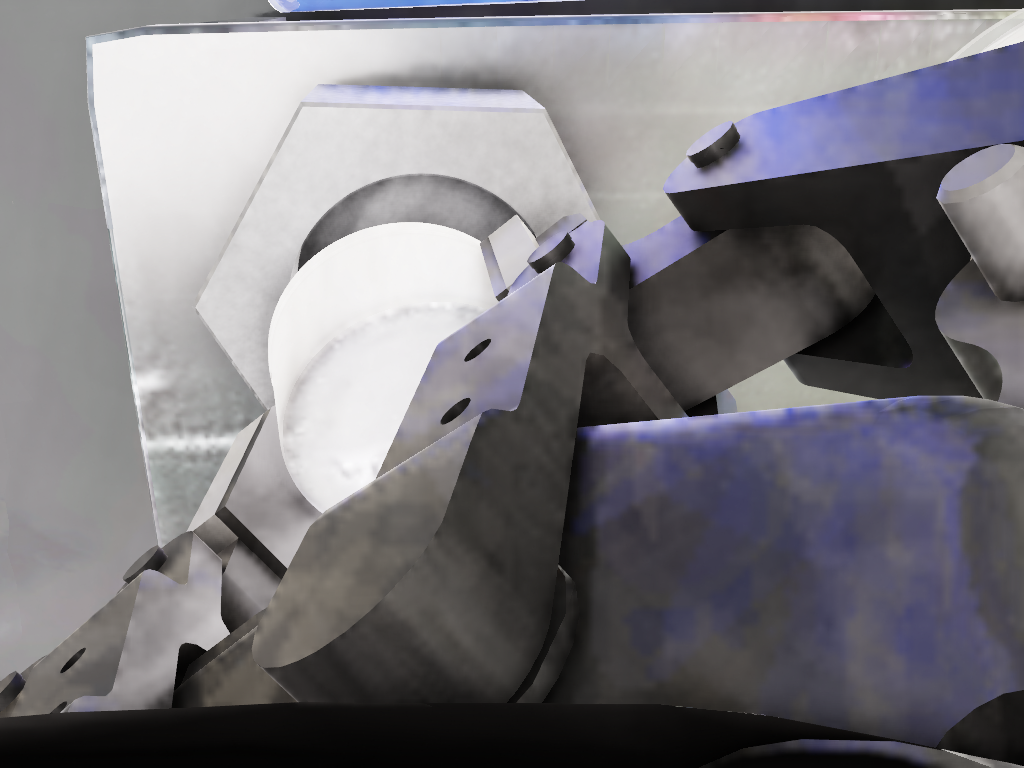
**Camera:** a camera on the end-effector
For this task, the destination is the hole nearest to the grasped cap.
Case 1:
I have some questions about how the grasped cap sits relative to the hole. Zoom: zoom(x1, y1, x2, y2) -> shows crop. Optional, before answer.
zoom(170, 110, 650, 590)
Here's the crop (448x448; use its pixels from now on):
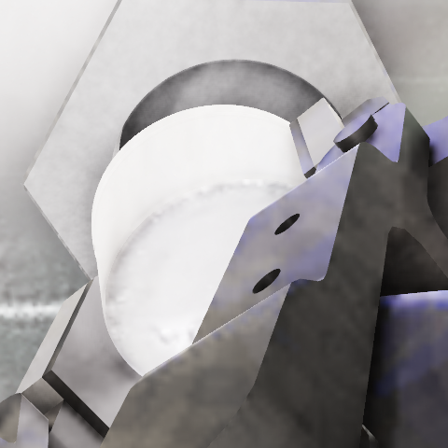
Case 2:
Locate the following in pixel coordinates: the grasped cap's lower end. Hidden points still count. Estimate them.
(218, 220)
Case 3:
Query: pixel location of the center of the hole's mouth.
(237, 185)
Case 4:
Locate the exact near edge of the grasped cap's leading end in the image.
(217, 104)
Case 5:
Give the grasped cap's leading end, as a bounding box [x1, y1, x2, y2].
[92, 104, 337, 321]
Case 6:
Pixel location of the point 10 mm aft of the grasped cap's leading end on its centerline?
(227, 251)
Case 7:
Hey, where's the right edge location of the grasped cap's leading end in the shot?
(338, 209)
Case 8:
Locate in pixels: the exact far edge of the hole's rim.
(239, 299)
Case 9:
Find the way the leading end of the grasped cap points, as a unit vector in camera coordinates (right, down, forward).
[-0.23, -0.52, 0.82]
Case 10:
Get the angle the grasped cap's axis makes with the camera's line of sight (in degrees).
30°
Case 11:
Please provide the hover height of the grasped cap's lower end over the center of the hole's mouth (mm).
5.0 mm
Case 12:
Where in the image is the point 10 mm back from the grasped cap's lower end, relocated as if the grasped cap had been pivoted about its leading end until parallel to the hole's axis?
(218, 242)
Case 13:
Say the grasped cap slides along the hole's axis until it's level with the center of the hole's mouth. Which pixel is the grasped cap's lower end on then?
(218, 210)
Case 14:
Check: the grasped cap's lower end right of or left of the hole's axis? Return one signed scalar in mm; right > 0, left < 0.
-3.2
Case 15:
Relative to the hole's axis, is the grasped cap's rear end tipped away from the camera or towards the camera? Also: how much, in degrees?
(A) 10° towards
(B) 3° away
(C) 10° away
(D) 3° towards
C
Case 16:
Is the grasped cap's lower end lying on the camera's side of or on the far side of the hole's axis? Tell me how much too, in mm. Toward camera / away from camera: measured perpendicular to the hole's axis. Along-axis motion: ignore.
far side, 4.4 mm
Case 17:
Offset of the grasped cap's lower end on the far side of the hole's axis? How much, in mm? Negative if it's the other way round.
4.4
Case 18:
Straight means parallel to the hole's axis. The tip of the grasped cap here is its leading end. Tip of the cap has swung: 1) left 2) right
1
